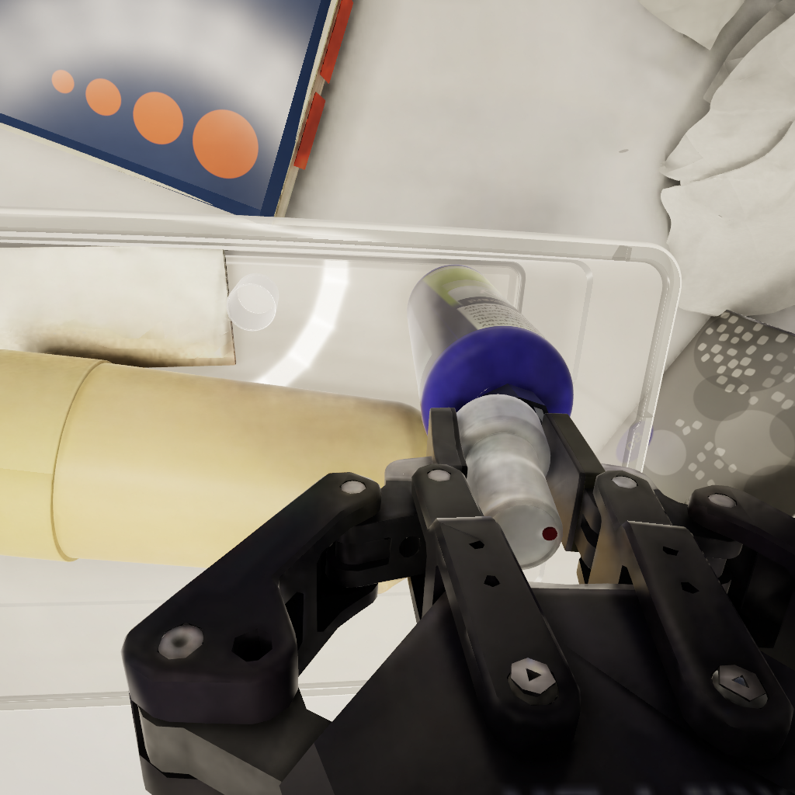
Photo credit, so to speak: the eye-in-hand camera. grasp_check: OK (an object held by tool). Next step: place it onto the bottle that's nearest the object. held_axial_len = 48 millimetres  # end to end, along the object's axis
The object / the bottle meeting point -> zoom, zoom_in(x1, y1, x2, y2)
zoom_in(380, 340, 620, 580)
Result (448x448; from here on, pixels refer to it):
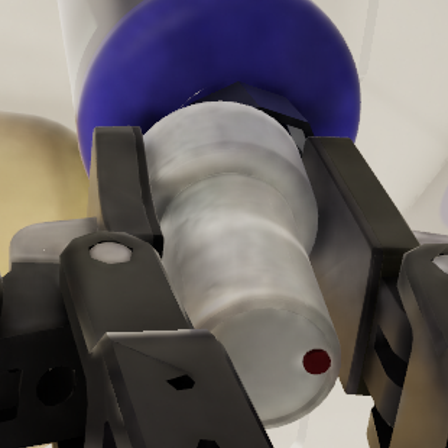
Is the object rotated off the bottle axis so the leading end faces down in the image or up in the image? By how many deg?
up, 1.8°
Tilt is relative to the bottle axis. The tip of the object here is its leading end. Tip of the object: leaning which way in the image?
Right
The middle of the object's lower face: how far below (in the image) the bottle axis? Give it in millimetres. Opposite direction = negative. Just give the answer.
0.2
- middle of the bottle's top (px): (257, 174)
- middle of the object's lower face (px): (212, 182)
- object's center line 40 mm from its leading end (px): (263, 329)
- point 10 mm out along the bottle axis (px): (277, 201)
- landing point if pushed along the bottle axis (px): (209, 177)
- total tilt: 6.4°
